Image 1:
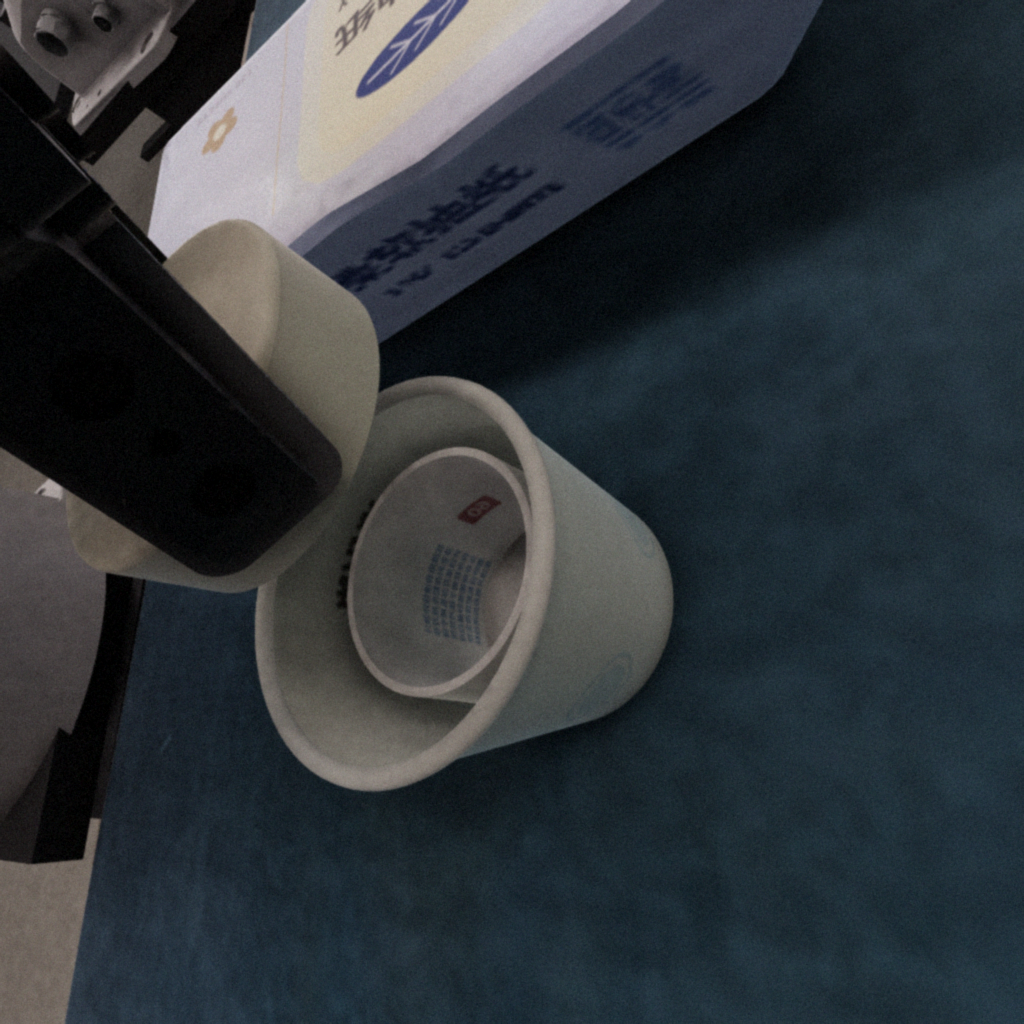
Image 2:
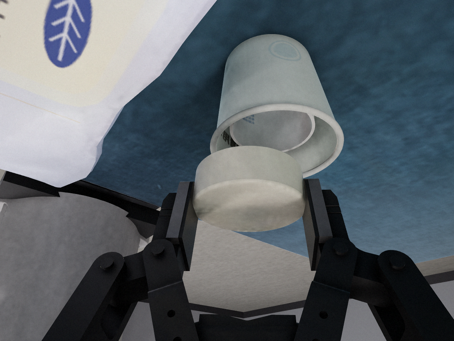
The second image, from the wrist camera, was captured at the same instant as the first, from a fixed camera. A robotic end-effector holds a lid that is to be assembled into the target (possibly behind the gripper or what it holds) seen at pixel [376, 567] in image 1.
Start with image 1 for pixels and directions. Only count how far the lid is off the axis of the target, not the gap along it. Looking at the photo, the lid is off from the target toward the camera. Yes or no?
No
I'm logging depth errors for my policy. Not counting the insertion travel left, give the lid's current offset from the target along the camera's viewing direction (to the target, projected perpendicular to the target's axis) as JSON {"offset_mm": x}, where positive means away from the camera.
{"offset_mm": 10.5}
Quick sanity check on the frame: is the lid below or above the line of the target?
Above
